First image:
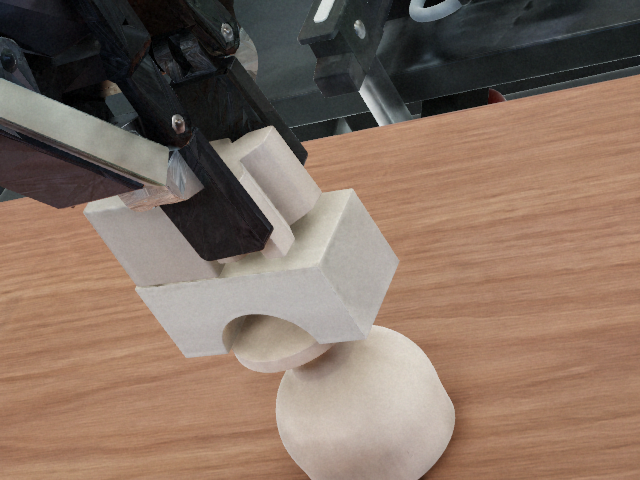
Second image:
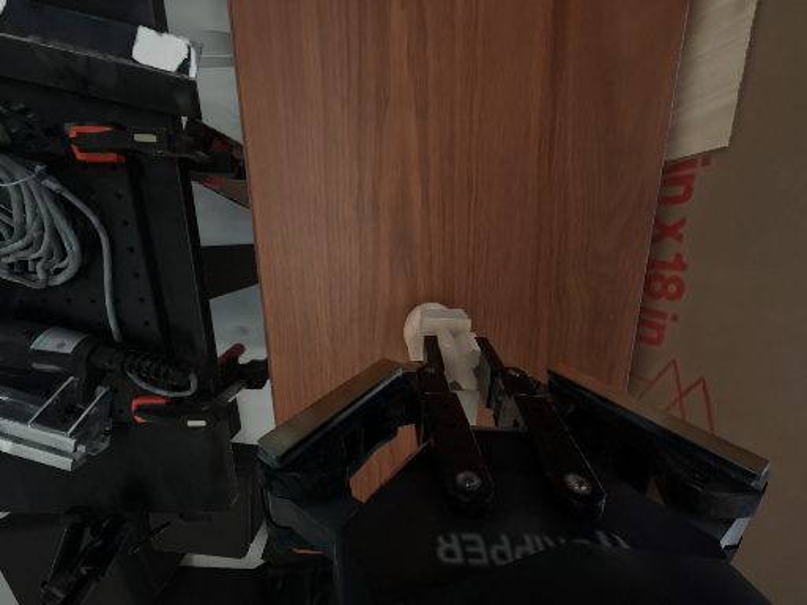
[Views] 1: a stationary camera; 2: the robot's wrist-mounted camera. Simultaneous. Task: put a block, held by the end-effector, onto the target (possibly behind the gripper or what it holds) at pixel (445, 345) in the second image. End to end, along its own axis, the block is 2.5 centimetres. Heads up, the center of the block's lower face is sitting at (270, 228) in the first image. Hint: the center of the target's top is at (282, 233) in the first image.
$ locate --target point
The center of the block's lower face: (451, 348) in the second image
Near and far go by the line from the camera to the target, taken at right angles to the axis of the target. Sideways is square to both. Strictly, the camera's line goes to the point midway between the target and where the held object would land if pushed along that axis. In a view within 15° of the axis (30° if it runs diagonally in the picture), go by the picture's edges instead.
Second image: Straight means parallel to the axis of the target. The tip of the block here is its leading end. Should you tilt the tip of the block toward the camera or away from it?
away
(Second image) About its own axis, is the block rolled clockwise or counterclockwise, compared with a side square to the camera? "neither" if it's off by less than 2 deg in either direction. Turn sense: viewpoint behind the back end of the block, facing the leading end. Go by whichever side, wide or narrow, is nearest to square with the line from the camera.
Clockwise
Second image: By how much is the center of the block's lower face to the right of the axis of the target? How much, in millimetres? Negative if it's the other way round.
2.8
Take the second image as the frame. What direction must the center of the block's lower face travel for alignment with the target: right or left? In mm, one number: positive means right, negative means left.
-2.8
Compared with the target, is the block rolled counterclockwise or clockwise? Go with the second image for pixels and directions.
Clockwise
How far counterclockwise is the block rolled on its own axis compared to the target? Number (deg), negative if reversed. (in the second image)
-6
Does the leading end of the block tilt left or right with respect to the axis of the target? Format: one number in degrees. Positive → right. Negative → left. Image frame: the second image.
1
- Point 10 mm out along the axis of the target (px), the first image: (264, 206)
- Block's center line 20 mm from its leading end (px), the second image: (456, 364)
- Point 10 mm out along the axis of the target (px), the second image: (447, 351)
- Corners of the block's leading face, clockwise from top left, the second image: (435, 326), (475, 332), (466, 368), (428, 363)
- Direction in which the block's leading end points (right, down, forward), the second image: [0.02, -0.28, 0.96]
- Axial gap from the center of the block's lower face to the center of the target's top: 4.8 mm
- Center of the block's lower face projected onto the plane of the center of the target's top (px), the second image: (450, 345)
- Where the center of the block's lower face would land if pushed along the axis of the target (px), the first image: (279, 240)
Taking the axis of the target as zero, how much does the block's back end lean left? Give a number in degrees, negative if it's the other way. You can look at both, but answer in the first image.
3
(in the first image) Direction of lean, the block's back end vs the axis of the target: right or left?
Left
